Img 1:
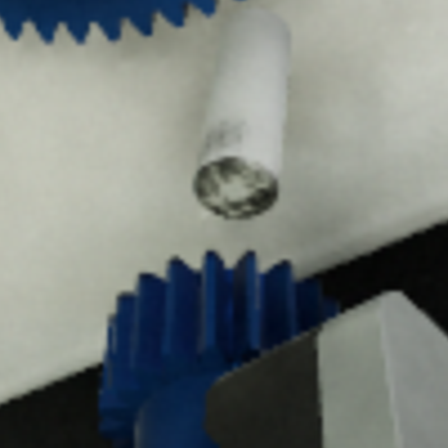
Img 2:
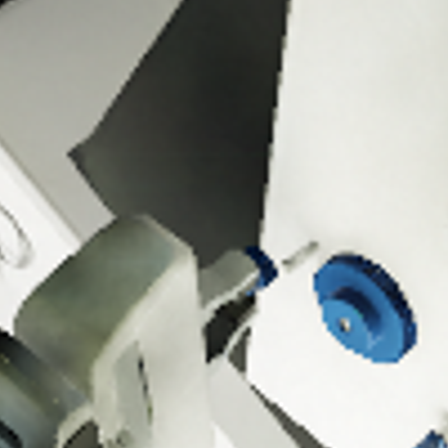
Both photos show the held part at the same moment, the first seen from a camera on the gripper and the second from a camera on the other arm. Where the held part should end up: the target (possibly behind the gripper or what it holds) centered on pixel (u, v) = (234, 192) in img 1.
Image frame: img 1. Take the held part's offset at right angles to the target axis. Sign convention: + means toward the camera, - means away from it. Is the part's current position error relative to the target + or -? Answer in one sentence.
The error is -.

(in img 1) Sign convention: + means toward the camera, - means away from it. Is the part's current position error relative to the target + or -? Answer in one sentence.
The error is -.

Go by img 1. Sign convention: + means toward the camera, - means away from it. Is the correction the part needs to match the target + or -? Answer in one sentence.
The correction is +.

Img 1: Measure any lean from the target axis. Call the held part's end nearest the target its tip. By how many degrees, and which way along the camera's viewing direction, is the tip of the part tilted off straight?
6° away from the camera

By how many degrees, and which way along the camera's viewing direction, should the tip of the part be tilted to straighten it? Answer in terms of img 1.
6° toward the camera

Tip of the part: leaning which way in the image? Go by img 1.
Left

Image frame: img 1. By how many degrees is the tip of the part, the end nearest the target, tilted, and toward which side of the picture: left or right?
5° to the left
